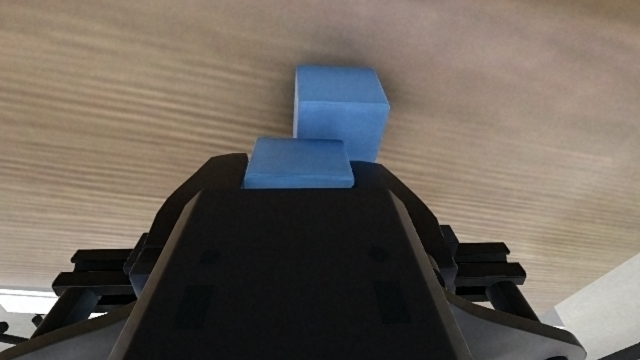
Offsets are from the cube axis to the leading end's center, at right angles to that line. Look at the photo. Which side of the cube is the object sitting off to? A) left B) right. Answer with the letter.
A
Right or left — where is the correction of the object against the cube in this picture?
Right
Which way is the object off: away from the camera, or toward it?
away
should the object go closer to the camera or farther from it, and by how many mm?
closer to the camera, 10.2 mm
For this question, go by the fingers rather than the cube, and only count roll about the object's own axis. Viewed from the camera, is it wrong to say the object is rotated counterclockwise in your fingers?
Yes
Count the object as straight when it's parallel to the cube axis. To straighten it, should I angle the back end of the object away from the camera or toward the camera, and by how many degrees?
Away from the camera, 16 degrees
